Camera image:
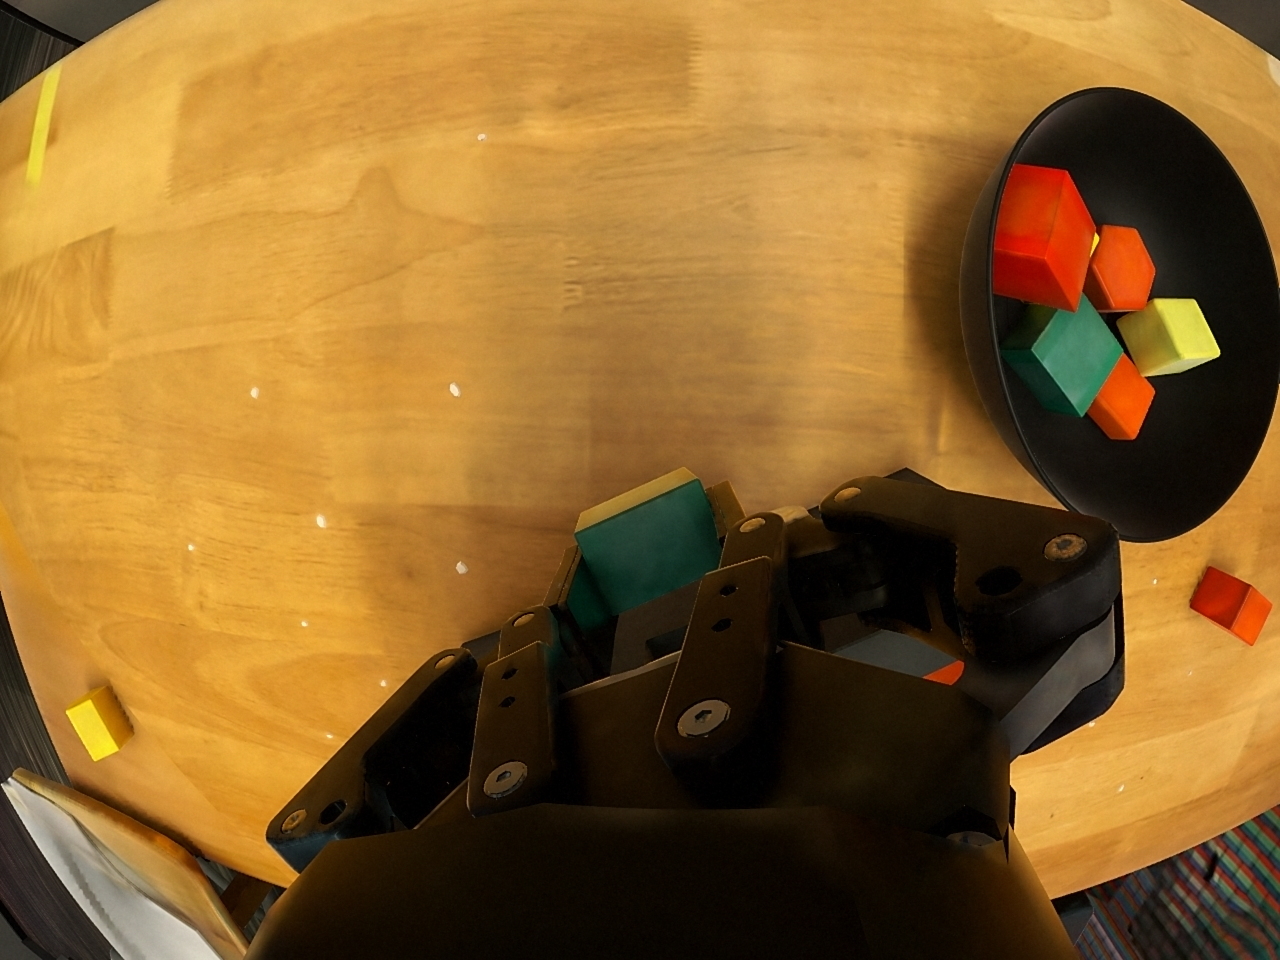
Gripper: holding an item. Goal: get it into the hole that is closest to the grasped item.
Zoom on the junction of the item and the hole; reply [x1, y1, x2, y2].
[540, 510, 820, 790]
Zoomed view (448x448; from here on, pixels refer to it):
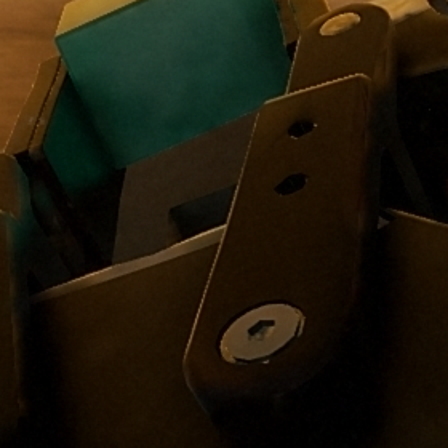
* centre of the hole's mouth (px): (256, 215)
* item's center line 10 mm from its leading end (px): (181, 52)
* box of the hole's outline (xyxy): [160, 144, 362, 295]
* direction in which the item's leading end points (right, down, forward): [0.41, 0.90, 0.12]
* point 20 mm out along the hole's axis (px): (214, 122)

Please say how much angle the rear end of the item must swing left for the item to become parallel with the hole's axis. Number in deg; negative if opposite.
0

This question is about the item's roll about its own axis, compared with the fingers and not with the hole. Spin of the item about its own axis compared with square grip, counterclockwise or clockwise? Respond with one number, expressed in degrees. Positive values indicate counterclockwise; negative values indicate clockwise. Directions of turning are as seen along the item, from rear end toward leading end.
7

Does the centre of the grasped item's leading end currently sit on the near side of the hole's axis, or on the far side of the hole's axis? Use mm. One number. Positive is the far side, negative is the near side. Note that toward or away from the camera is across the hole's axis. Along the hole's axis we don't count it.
-1

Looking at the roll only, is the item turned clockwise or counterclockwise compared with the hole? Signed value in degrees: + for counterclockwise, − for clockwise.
7

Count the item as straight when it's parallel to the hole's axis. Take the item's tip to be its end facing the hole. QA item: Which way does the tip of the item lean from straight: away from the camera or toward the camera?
The tip leans 3° toward the camera.

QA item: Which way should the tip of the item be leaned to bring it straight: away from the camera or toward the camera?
The tip should be leaned 3° away from the camera.
